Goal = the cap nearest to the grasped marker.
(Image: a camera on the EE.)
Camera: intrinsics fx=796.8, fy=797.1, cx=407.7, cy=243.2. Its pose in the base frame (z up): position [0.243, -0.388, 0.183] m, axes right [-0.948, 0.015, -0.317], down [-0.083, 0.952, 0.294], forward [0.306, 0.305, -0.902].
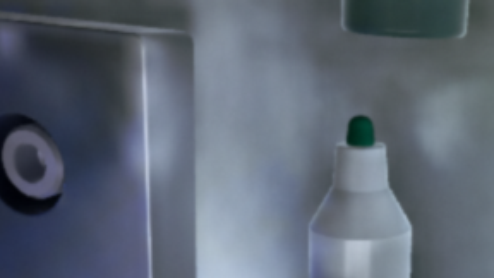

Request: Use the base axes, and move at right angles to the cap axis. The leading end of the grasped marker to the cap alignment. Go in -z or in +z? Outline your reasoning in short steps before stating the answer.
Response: Move right ≈ 5.5 mm, along [-0.94, 0.07, -0.34]
Move away from the camera ≈ 0.4 mm, along [0.34, -0.03, -0.94]
z: 5.5 × -0.34 + 0.4 × -0.94 = -2.2 mm
So: -z

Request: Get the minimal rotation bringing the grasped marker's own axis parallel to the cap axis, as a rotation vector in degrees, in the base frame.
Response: [-2, 0, -2]

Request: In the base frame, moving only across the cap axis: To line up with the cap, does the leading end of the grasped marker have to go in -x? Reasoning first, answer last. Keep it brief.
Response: Move right ≈ 5.5 mm, along [-0.94, 0.07, -0.34]
Move away from the camera ≈ 0.4 mm, along [0.34, -0.03, -0.94]
x: 5.5 × -0.94 + 0.4 × 0.34 = -5.0 mm
So: yes

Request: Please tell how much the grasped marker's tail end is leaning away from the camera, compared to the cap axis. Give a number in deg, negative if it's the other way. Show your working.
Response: Leading end at (360,115)
20 mm back along its center line: (359,251)
If it were straight, that would be at (356,249)
The difference has a component of 2.1 px towards the camera
At about 2.31 px/mm, that's 2.1 / 2.31 = 0.9 mm
Its tail end leans asin(0.9 / 20) = 3° that way, so its leading end points away from the camera
So: -3

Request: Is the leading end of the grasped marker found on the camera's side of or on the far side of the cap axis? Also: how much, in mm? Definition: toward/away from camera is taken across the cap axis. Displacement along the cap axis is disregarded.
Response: Hard to tell from this view: probably between 9.0 mm to the camera's side and 3.0 mm to the far side. I'd look again from closer, or from another side.

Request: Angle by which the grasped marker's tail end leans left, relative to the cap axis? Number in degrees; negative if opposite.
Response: -2

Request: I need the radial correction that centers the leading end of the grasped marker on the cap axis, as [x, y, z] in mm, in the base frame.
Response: [-5.0, 0.4, -2.2]
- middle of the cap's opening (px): (403,32)
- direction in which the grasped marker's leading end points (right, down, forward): [0.02, -0.96, -0.29]
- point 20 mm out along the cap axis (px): (396,174)

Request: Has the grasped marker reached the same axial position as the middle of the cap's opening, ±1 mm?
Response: no
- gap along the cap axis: 11.7 mm
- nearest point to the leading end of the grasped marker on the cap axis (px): (399,117)
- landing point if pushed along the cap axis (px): (363,30)
